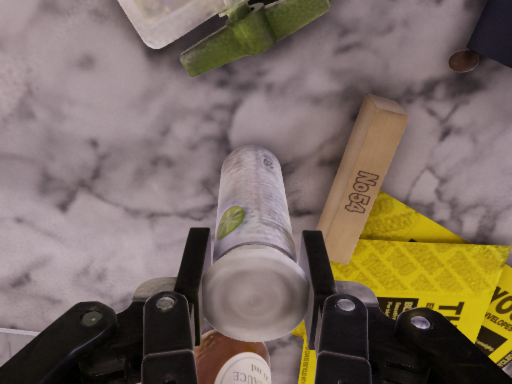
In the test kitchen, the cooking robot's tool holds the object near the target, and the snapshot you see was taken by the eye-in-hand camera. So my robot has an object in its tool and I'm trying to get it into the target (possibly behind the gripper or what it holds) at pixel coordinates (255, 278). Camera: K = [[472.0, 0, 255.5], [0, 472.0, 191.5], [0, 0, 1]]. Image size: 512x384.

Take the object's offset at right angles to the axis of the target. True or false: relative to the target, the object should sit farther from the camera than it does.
True
